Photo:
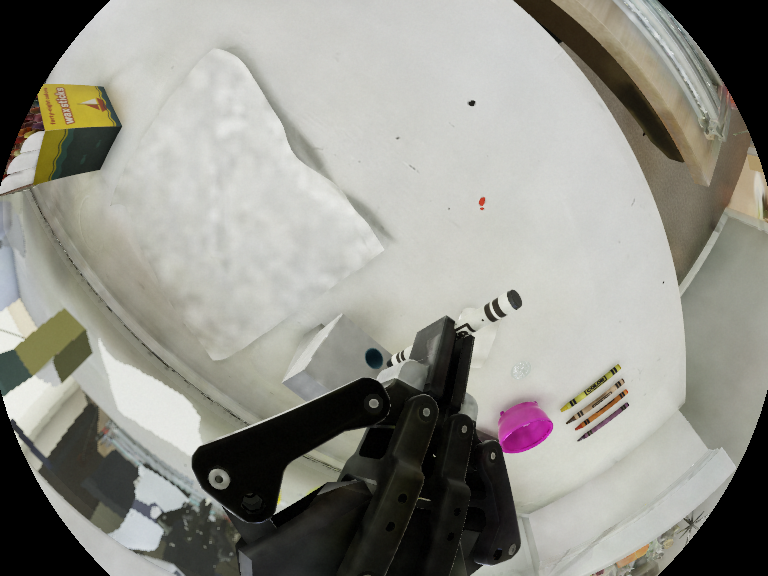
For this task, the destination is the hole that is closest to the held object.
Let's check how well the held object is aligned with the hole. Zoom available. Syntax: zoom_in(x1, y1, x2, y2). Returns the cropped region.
zoom_in(340, 300, 440, 400)
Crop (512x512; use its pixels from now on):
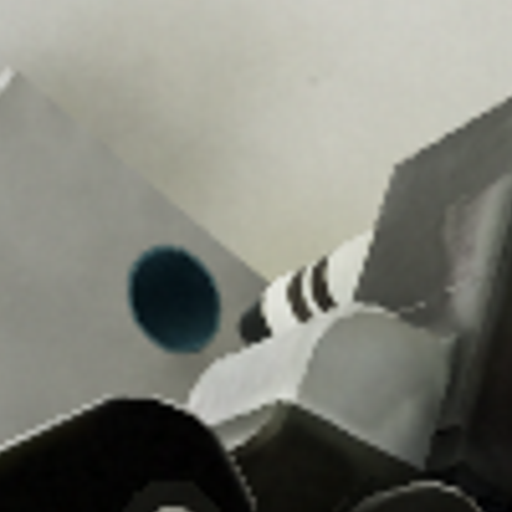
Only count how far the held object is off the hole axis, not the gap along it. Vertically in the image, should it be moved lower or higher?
Higher
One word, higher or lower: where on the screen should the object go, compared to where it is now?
higher
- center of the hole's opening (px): [175, 299]
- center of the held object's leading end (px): [251, 330]
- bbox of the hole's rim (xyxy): [131, 249, 217, 349]
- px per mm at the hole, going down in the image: 8.3
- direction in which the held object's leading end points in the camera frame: [-0.51, 0.46, 0.72]
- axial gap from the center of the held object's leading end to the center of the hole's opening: 10.6 mm
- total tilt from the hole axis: 5.1°
